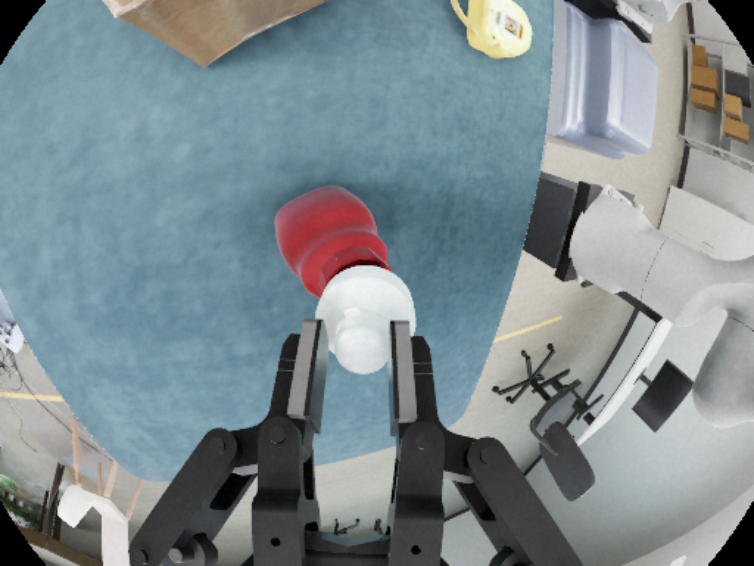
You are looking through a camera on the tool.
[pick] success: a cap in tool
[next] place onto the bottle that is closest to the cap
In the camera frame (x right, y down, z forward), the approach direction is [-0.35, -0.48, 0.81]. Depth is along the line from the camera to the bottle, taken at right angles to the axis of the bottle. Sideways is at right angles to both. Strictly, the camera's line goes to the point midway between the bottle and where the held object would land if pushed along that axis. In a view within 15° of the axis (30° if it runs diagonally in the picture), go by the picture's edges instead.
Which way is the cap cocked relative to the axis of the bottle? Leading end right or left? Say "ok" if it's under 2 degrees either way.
Right
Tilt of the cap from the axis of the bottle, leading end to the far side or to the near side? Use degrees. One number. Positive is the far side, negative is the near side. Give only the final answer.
17
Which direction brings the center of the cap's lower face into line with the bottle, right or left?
Right
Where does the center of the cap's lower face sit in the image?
(366, 308)
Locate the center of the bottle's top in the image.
(360, 291)
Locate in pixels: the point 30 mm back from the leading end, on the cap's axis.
(362, 346)
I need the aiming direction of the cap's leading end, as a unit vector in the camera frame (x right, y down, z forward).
[0.02, -0.38, 0.92]
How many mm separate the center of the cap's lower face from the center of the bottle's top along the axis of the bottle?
11.6 mm
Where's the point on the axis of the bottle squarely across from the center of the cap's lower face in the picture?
(368, 304)
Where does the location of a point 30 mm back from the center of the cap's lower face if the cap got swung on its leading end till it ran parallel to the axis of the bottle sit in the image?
(392, 351)
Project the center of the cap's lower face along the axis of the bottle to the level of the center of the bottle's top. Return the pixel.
(359, 295)
